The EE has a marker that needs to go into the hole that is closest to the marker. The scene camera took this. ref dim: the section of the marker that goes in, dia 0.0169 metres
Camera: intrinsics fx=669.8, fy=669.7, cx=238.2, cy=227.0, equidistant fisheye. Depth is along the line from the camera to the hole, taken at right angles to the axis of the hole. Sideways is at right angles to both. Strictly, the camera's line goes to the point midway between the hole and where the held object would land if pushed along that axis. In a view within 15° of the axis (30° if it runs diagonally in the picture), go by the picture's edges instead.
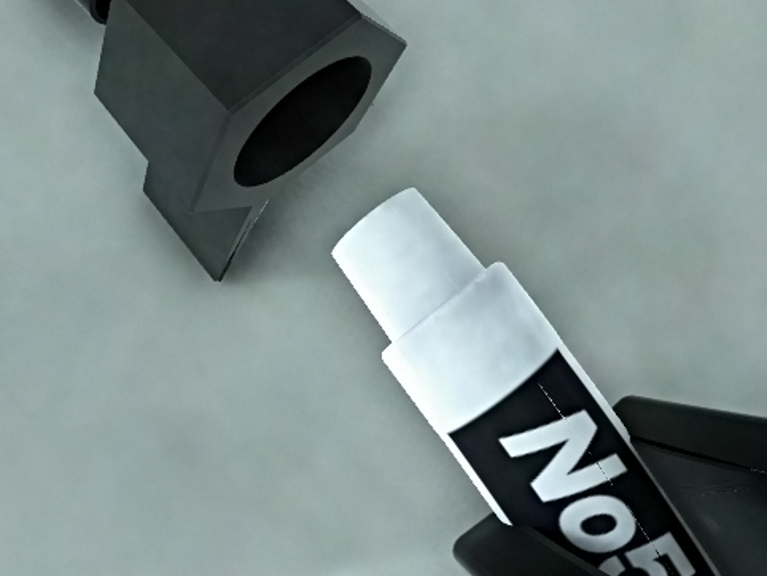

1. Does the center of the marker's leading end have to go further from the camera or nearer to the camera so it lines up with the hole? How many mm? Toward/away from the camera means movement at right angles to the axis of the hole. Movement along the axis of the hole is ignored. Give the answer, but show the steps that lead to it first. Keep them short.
Leading end at (374, 222), hole at (305, 124)
Gap along the axis ≈ 14.9 mm
Pushed straight in, it lands at (290, 130)
Its miss has a component of 6.1 px nearer to the camera
Scale that way ≈ 2.84 px/mm
Offset = 6.1 / 2.84 = 2.1 mm
Final answer: further, 2.1 mm
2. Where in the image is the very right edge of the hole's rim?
(370, 63)
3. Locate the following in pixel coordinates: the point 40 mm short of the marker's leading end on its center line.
(584, 504)
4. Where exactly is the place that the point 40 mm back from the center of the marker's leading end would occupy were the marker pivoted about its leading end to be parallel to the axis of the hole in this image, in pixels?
(599, 489)
